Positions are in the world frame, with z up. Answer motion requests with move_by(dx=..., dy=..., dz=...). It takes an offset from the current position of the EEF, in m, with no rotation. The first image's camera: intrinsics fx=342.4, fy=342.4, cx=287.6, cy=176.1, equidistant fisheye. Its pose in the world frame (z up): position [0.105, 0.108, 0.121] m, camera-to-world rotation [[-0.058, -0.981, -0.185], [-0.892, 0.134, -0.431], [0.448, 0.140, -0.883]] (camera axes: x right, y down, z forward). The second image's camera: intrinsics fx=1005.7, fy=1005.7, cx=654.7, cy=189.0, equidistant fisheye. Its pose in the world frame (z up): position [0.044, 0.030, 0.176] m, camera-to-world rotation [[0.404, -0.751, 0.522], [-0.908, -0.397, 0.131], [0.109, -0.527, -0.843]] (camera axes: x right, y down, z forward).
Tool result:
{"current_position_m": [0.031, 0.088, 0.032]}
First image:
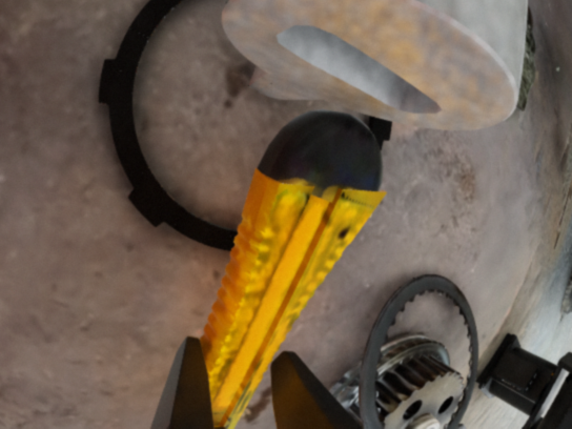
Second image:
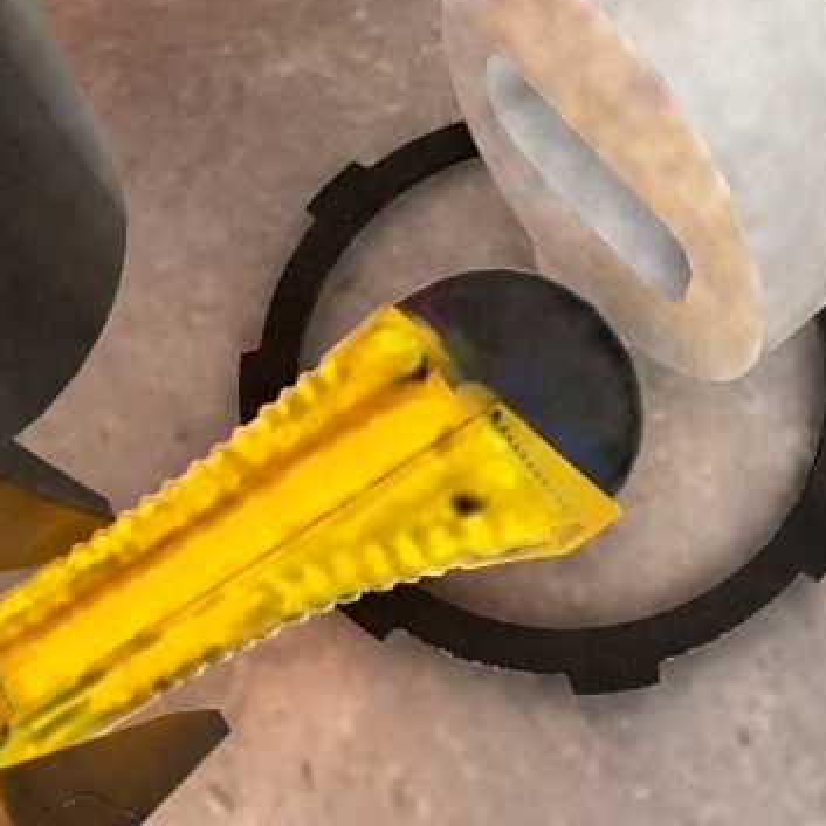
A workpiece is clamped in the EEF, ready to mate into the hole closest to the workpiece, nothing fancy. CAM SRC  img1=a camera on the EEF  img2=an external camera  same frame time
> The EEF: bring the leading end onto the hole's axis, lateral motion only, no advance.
move_by(dx=0.006, dy=0.013, dz=0.020)
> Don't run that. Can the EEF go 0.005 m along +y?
move_by(dx=0.000, dy=0.005, dz=0.000)
